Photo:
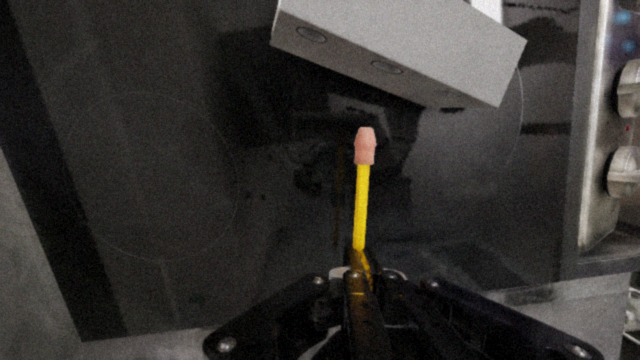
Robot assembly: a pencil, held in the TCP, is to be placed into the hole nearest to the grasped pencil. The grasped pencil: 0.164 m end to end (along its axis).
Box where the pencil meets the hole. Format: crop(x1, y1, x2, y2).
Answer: crop(280, 30, 490, 240)
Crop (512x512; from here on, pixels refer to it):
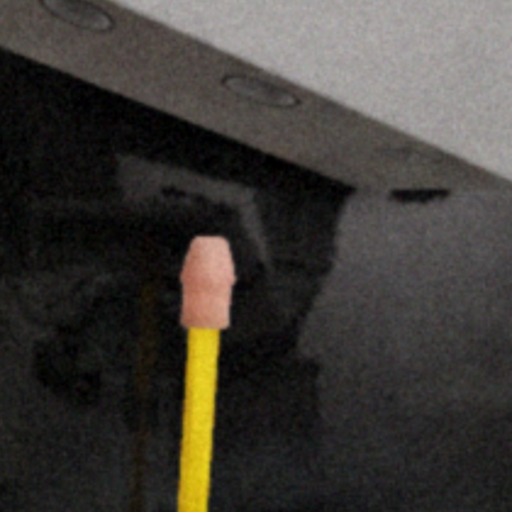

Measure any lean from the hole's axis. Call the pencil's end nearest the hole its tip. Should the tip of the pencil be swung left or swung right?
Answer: It should be swung right.
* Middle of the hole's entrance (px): (260, 92)
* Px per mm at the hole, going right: 4.2
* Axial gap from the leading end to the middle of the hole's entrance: 35 mm
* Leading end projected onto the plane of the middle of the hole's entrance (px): (258, 91)
